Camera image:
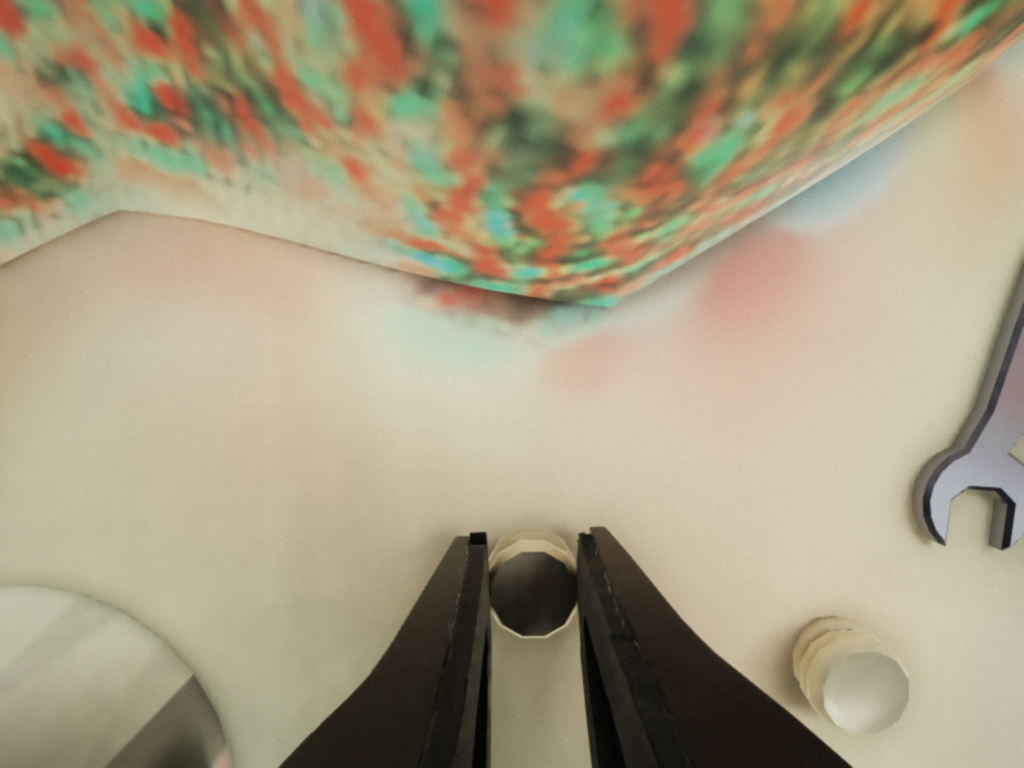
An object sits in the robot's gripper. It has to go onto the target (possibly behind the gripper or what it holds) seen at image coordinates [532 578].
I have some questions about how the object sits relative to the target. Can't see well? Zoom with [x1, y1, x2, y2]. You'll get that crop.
[420, 470, 600, 650]
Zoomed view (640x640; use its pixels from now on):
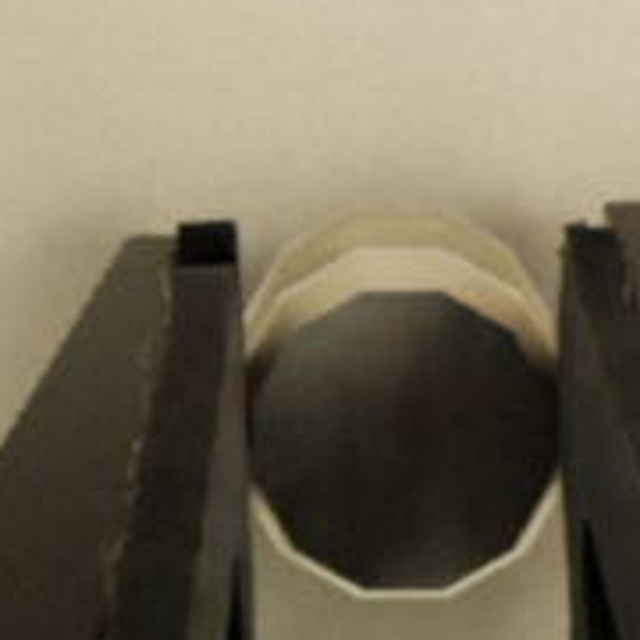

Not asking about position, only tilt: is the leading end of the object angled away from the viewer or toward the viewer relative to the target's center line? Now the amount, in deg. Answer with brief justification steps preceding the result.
If it were straight, the object would be seen about 23° from end-on
It's seen about 19° from end-on
Its tail end leans 23 - 19 = 4° toward the viewer, so its leading end points away from the viewer
So: Away, 4°

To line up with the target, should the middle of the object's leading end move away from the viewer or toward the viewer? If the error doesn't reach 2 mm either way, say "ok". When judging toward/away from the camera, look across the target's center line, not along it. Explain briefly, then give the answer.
Leading end at [400, 406], target at [399, 384]
Gap along the axis ≈ 3.3 mm
Pushed straight on, it lands at [398, 379]
Its miss has a component of 4.6 px toward the viewer
Scale that way ≈ 19.41 px/mm
Offset = 4.6 / 19.41 = 0.2 mm
So: ok

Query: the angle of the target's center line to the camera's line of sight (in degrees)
23°
